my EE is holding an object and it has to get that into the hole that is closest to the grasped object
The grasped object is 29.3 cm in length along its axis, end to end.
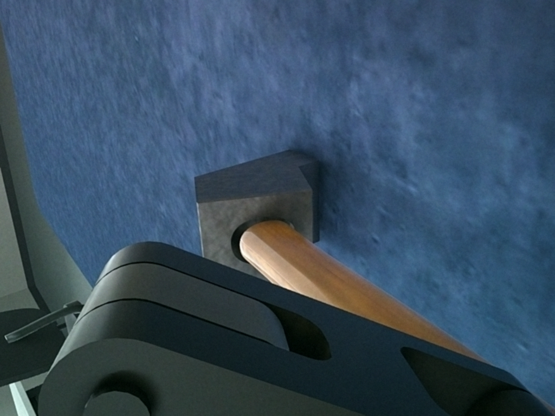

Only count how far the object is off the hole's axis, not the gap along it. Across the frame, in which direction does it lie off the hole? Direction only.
right

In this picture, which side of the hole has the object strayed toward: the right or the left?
It has strayed toward the right.

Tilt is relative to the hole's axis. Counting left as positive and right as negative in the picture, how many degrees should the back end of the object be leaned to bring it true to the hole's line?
13°

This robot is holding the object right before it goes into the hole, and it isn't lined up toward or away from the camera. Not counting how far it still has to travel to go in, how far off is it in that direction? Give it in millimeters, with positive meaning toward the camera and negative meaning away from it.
+2.5 mm

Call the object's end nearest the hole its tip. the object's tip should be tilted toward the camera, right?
yes

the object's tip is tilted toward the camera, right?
no

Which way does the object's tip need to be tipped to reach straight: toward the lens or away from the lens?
Toward the lens, by 7°.
